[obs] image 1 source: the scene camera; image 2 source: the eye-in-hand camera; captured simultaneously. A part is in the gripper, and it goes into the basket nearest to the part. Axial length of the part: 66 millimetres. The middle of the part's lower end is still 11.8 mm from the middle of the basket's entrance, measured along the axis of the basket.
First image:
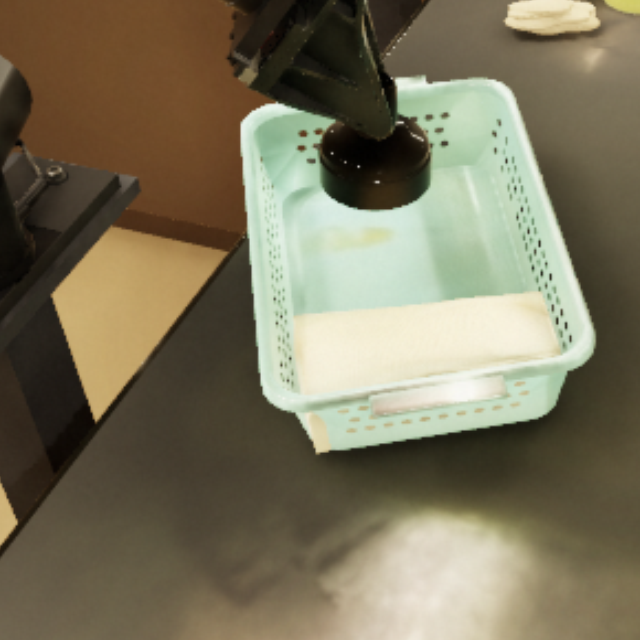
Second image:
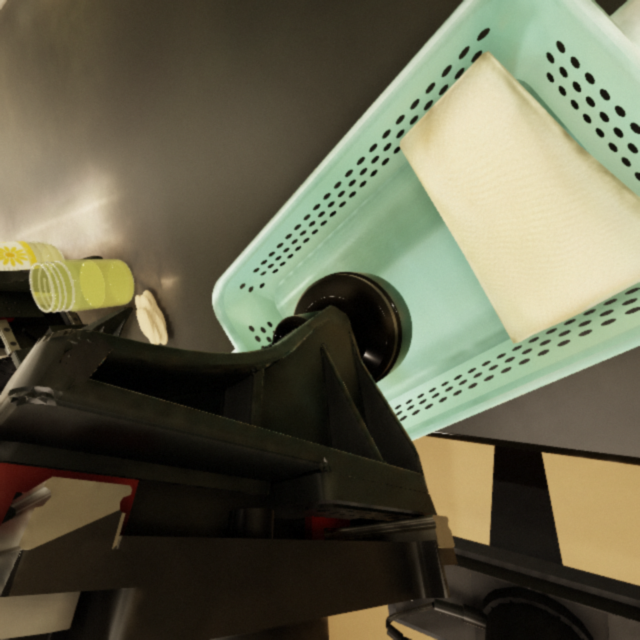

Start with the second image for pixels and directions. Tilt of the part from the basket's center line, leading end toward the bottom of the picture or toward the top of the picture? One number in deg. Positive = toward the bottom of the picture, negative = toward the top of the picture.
+4

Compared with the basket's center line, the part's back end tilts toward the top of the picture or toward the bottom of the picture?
Up

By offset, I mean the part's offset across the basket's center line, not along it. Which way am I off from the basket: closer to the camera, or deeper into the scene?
Deeper into the scene.

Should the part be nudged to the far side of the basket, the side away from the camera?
No
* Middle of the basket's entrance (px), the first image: [401, 218]
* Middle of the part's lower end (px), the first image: [375, 177]
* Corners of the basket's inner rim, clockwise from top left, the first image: [246, 110], [501, 78], [592, 351], [272, 400]
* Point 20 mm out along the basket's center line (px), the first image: [398, 190]
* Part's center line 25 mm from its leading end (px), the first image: [374, 142]
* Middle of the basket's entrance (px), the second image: [388, 285]
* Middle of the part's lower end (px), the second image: [358, 327]
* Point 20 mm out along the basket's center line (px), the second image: [377, 288]
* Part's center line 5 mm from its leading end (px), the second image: [354, 328]
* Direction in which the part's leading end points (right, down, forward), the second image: [0.52, -0.10, 0.85]
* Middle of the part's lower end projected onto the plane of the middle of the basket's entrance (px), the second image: [365, 323]
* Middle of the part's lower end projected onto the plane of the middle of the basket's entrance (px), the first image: [377, 193]
